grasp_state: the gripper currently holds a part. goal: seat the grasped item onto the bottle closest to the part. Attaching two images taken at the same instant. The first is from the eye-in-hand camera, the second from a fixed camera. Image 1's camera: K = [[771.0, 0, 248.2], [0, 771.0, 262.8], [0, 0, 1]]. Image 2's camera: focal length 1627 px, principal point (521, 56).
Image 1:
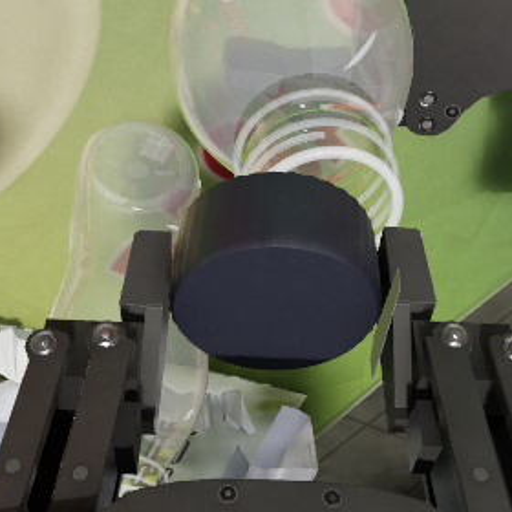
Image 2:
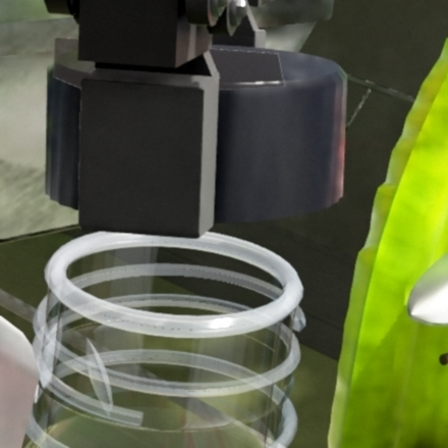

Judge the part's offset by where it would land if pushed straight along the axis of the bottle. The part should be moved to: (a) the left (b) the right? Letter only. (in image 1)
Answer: b

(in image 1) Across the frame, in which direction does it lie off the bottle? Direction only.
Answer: left

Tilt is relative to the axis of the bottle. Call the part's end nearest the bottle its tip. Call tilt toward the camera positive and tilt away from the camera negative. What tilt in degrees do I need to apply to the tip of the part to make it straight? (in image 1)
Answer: -5°

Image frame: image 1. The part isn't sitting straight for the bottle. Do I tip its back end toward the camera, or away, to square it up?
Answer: Toward

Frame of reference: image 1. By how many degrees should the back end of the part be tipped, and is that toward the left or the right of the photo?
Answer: 6°, toward the right.

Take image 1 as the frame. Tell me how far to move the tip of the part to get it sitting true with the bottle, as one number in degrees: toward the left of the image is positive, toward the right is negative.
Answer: 6°
